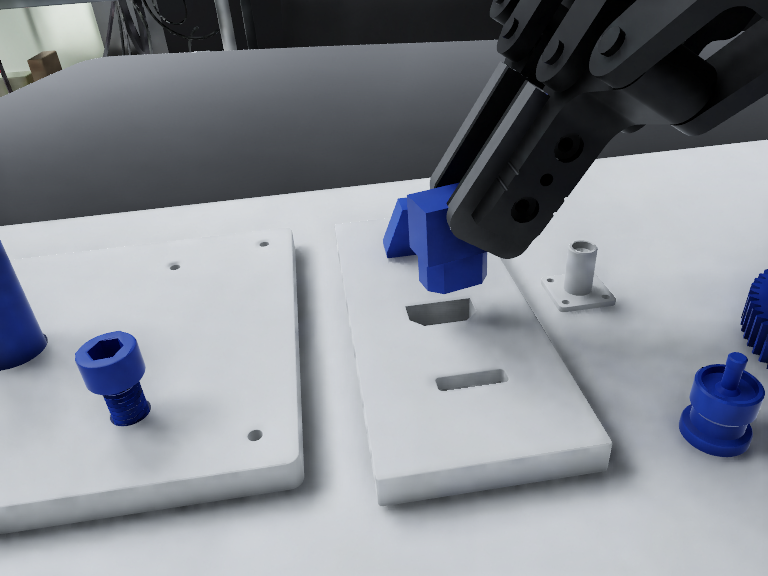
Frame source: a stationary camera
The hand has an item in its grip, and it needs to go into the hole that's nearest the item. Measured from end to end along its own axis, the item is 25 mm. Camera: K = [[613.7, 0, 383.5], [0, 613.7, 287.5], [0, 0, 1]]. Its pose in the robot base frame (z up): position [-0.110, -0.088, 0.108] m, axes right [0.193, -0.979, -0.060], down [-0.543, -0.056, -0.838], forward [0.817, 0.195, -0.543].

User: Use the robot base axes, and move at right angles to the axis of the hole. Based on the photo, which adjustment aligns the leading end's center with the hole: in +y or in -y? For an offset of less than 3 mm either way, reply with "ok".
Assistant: +y
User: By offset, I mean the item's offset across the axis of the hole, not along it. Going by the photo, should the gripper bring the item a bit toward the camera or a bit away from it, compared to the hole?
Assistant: A bit toward the camera, 1 mm.
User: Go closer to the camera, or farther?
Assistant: Closer.
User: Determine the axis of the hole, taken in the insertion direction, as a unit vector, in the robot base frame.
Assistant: [0.00, 0.00, -1.00]
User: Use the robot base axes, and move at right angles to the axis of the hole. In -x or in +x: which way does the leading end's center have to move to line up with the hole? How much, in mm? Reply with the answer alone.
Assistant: -x, 1 mm
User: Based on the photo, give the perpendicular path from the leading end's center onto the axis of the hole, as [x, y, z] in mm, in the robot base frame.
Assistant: [-1.5, 3.7, 0.0]
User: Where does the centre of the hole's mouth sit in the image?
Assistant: (441, 312)
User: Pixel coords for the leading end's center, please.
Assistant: (455, 280)
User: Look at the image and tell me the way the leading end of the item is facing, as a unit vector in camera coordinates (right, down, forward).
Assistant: [0.07, 0.84, 0.54]
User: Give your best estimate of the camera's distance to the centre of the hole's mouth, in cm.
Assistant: 17.2 cm
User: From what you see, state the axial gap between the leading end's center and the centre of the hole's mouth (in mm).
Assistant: 10 mm
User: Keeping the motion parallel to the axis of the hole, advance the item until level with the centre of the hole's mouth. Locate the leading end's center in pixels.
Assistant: (455, 309)
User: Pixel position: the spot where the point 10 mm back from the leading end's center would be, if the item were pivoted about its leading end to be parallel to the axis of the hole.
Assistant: (455, 248)
